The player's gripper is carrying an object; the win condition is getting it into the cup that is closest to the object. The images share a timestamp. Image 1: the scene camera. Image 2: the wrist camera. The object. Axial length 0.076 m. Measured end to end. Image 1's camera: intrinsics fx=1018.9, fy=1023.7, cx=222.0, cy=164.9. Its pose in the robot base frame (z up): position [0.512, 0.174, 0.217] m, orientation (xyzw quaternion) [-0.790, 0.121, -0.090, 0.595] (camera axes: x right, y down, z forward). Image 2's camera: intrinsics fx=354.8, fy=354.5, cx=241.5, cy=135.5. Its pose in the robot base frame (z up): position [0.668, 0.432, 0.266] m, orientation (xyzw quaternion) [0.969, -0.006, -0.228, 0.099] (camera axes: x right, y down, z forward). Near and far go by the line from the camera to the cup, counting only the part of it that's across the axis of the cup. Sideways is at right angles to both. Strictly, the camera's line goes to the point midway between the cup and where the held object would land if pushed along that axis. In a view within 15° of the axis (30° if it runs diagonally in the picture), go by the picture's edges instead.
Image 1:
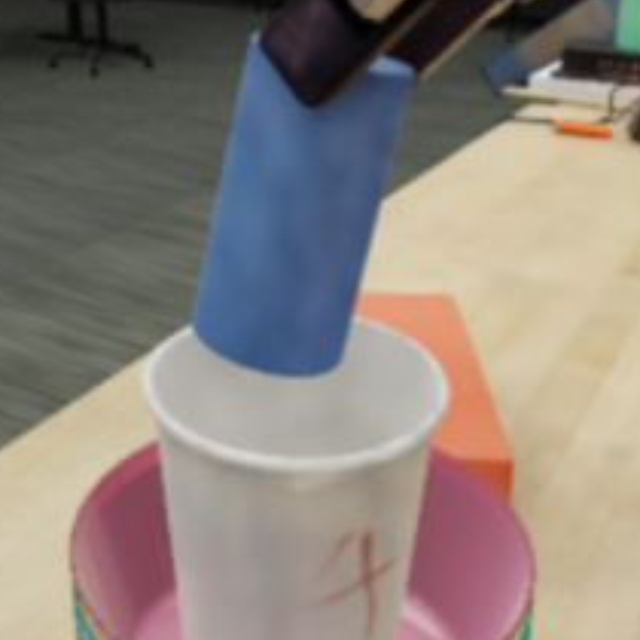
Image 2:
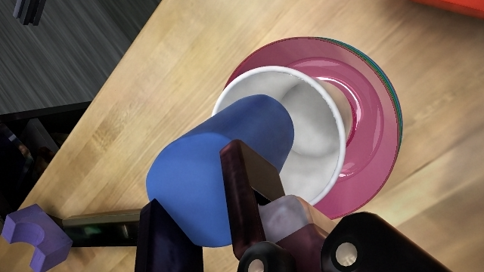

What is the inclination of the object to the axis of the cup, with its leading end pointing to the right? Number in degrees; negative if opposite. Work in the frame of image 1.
-12

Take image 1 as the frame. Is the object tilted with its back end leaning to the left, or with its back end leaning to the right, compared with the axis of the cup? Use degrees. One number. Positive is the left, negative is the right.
-12

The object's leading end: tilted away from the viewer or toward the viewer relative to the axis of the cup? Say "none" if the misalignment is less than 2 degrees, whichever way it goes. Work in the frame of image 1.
none

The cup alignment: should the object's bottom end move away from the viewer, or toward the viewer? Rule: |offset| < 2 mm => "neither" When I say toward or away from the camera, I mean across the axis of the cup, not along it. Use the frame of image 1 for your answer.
toward

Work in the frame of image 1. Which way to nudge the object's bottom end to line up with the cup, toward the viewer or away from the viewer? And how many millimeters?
toward, 5.6 mm

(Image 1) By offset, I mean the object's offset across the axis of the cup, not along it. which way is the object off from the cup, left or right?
left
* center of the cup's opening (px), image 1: [293, 374]
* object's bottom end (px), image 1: [266, 338]
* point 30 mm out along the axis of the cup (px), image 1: [295, 262]
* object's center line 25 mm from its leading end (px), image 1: [289, 249]
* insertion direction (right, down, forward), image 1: [0.00, 0.96, 0.28]
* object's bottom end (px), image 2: [256, 131]
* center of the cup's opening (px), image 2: [269, 144]
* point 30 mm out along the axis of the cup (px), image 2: [245, 158]
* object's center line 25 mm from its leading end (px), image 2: [244, 145]
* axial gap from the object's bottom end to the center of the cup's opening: 6.8 mm
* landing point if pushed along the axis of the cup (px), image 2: [261, 129]
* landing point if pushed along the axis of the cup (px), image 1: [266, 363]
